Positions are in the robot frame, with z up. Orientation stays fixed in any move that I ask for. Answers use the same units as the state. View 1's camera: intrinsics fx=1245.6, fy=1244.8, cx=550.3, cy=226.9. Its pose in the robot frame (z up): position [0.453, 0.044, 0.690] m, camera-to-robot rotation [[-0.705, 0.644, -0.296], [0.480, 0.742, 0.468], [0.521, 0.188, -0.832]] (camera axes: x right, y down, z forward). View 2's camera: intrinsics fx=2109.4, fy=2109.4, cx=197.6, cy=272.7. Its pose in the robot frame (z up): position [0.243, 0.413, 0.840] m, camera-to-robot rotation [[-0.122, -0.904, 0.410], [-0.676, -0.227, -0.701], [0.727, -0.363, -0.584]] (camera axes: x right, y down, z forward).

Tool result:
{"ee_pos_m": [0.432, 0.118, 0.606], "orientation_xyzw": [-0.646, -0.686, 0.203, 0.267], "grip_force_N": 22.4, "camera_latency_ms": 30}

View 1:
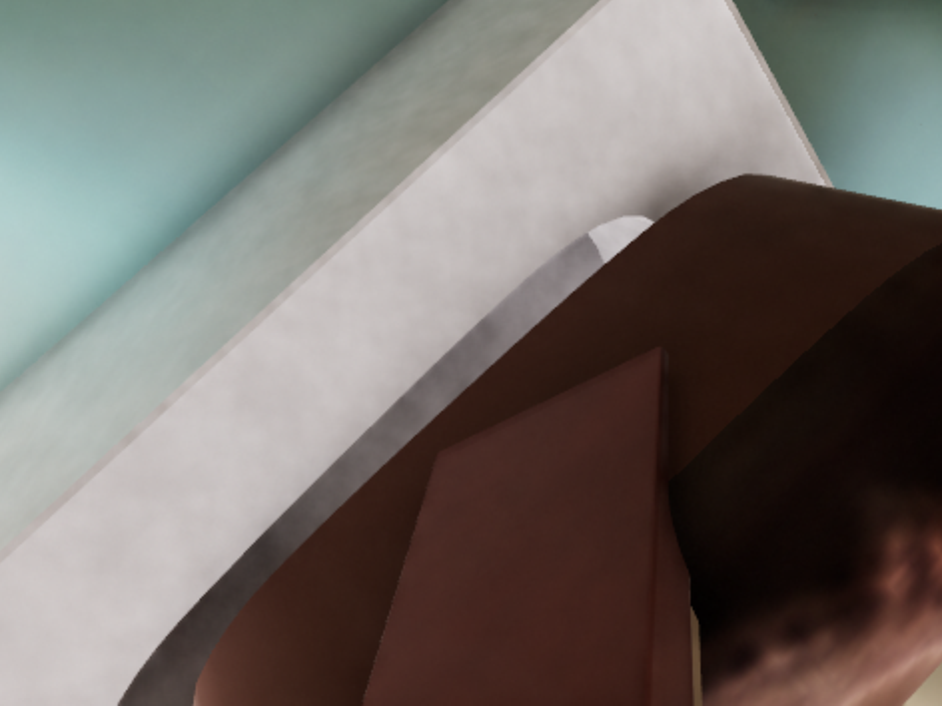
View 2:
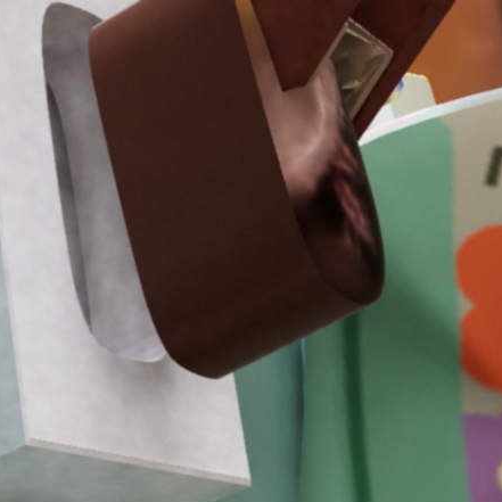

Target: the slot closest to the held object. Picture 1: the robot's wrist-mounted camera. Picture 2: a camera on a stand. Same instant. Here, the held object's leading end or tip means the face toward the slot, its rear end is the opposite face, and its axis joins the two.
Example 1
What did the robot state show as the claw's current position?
[0.432, 0.118, 0.606]
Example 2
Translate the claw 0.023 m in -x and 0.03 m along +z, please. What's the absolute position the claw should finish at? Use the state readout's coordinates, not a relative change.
[0.409, 0.118, 0.636]
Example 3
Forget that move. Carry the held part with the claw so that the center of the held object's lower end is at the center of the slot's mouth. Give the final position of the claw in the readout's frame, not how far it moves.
[0.441, 0.120, 0.595]
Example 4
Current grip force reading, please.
22.4 N
